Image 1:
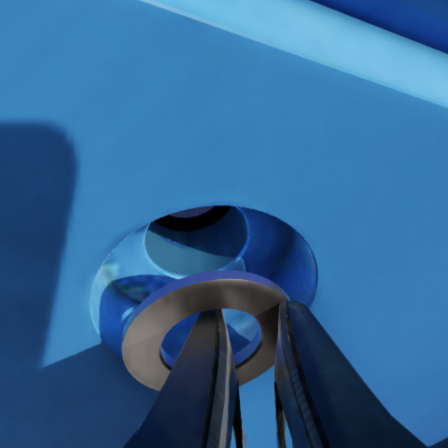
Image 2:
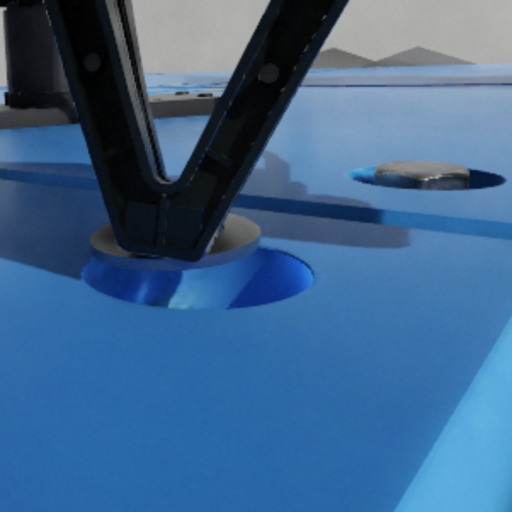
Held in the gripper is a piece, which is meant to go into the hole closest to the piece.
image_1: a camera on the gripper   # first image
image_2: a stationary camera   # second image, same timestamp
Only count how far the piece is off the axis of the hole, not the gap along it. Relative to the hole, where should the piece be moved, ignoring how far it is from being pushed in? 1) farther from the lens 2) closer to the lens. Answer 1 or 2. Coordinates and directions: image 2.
2
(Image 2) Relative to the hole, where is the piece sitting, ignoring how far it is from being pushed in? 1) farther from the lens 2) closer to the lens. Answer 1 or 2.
1
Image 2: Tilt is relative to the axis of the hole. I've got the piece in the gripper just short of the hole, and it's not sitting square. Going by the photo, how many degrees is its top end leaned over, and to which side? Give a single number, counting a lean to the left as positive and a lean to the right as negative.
3°
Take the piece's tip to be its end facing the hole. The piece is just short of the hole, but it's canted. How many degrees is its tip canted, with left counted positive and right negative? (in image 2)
-3°
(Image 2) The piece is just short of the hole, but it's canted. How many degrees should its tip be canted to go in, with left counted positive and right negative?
+3°
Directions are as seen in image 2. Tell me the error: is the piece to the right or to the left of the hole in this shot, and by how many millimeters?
To the left, 3.6 millimeters
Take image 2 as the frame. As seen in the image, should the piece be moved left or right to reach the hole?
Right
